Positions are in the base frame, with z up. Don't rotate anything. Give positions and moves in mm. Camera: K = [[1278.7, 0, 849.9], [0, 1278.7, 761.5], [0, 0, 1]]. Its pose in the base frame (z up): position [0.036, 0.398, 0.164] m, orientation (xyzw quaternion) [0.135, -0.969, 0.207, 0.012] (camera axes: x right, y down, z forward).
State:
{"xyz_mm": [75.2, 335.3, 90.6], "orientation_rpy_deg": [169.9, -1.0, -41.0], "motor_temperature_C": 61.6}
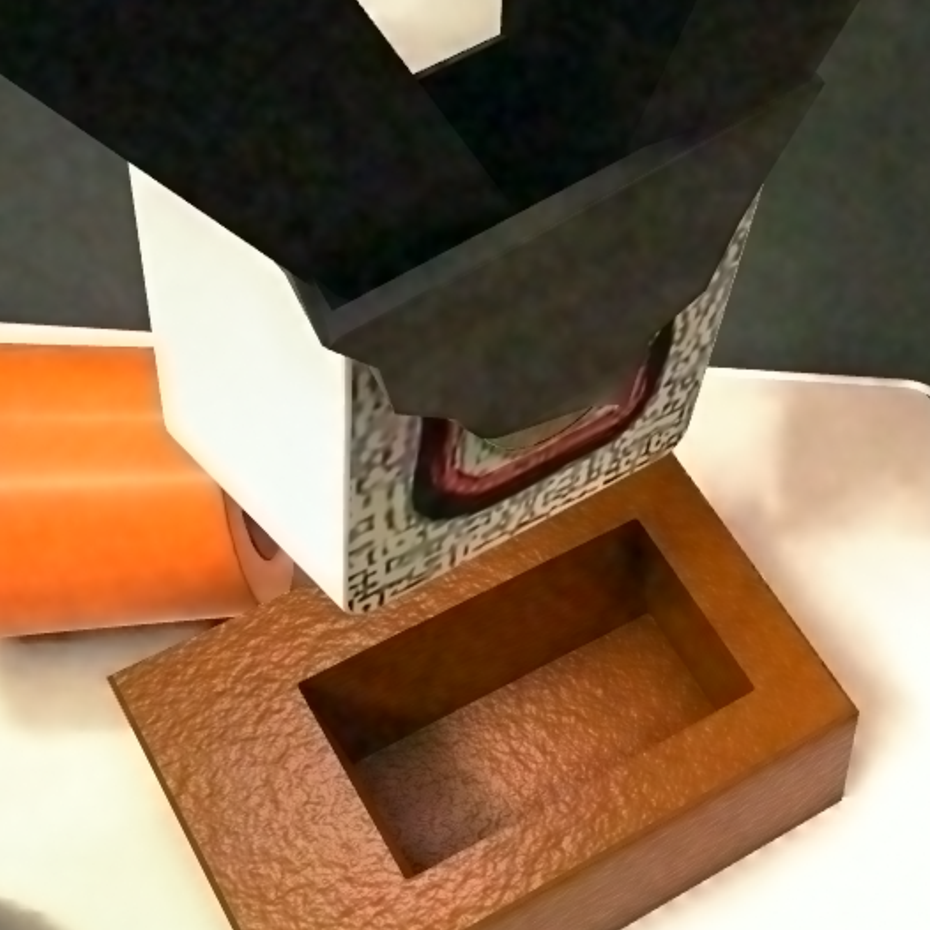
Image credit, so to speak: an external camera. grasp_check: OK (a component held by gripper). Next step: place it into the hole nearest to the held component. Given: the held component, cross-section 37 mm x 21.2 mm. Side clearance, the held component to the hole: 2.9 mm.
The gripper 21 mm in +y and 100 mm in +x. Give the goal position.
[175.2, 356.3, 90.6]

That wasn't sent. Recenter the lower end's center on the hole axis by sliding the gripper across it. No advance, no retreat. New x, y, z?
[72.7, 338.2, 90.6]

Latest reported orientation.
[169.9, -1.0, -41.0]
